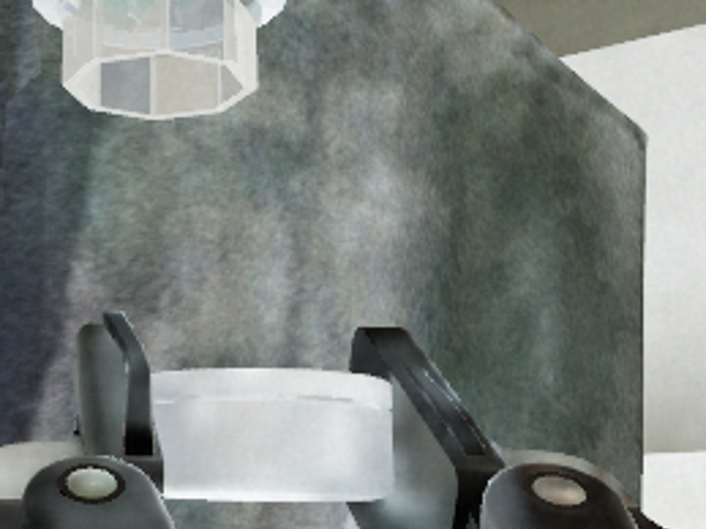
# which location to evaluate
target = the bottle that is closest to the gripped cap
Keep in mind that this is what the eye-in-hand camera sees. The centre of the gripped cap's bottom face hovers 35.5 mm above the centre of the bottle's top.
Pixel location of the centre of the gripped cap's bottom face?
(258,383)

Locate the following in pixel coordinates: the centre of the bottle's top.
(160,87)

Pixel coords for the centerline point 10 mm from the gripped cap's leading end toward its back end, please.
(259,476)

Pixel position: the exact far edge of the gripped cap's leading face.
(254,396)

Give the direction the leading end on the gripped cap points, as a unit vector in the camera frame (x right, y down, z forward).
[0.02, -0.96, 0.28]

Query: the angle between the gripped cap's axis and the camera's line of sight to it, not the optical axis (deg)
84°

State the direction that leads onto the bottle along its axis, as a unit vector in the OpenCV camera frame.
[0.02, -0.94, 0.34]

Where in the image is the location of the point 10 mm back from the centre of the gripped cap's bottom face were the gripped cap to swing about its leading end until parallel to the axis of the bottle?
(260,475)

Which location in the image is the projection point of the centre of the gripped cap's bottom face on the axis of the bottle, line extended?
(160,383)

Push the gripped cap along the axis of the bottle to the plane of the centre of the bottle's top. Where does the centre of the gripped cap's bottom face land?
(250,84)

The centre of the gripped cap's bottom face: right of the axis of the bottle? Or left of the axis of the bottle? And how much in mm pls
right, 10.7 mm

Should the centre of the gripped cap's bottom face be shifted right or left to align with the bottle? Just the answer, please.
left

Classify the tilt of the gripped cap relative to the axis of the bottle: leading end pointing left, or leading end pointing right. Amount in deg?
0°

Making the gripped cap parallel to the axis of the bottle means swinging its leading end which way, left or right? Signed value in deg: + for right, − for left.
0

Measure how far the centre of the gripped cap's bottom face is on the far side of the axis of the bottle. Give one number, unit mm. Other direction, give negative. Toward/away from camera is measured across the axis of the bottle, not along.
-0.4

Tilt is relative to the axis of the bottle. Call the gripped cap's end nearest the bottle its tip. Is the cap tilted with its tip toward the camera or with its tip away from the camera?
It's tilted 3° with its tip toward the camera.

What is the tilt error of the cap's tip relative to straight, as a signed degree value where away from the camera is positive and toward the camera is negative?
-3°
